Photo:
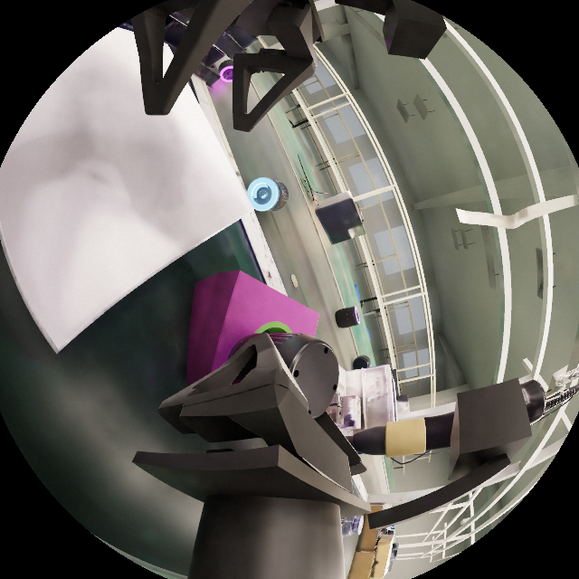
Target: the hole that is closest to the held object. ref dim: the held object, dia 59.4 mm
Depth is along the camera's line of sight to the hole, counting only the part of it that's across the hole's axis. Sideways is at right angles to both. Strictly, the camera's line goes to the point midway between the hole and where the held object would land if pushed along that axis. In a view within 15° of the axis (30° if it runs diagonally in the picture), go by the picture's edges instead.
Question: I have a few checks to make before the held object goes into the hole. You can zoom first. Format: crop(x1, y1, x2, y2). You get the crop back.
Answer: crop(130, 250, 380, 500)
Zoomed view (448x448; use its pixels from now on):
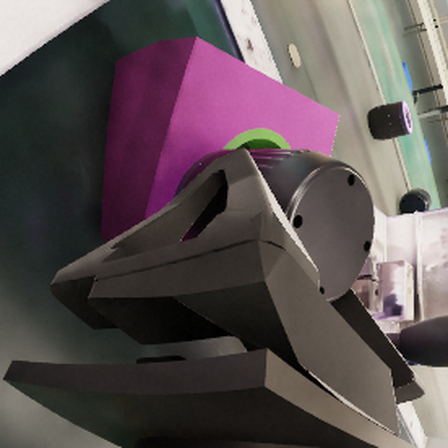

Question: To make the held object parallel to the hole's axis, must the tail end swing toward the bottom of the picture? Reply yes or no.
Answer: yes

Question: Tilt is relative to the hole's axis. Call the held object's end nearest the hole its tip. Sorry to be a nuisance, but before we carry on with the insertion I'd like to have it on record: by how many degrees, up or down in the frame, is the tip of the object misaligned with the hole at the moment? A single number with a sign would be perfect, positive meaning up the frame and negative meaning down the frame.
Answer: -4°

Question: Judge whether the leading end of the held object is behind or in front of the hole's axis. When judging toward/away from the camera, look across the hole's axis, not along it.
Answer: in front

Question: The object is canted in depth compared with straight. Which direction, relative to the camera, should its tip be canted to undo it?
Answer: Toward the camera
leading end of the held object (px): (225, 211)
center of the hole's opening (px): (255, 194)
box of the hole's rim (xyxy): [210, 138, 292, 248]
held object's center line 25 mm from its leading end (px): (260, 219)
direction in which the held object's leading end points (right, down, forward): [-0.70, 0.13, 0.71]
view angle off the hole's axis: 48 degrees
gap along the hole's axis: 9.3 mm
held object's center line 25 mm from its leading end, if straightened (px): (265, 225)
